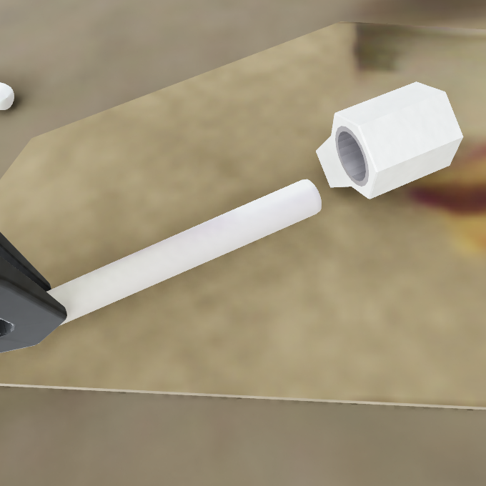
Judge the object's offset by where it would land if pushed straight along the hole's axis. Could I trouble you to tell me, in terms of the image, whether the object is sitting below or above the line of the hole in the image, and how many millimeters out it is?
Below, 6.8 mm
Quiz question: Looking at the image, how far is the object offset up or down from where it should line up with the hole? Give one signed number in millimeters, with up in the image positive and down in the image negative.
-6.8 mm
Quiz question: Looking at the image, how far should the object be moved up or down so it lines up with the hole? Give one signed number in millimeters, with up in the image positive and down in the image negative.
+6.8 mm
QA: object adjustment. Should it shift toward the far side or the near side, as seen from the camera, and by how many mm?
Near side, 3.6 mm
